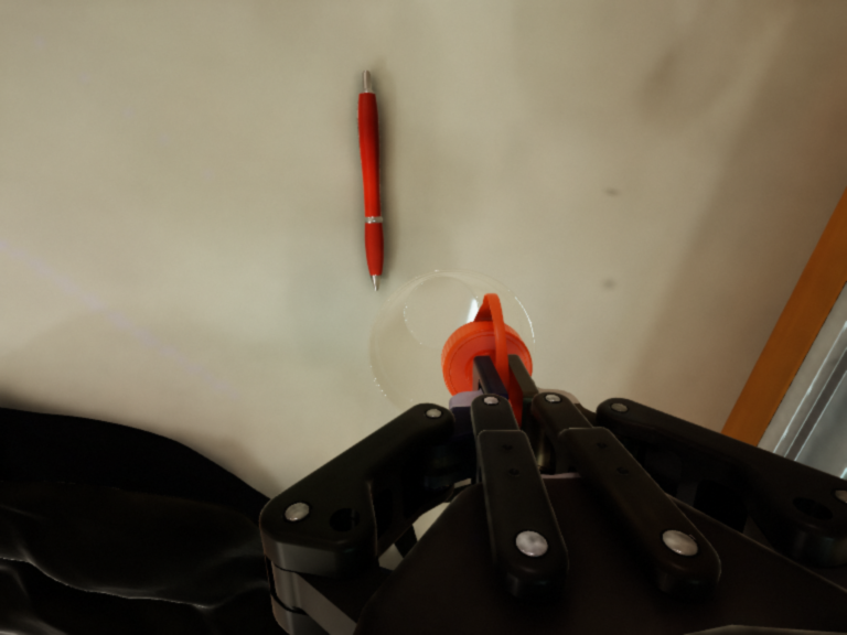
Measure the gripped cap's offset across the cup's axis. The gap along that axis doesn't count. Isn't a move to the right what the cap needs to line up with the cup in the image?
No
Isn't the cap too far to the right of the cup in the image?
Yes
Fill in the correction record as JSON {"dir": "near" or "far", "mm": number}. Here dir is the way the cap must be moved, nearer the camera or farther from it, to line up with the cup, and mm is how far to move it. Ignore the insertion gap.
{"dir": "far", "mm": 2.0}
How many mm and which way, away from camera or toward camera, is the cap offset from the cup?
2.0 mm toward the camera.
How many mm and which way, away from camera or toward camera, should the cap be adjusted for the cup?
2.0 mm away from the camera.
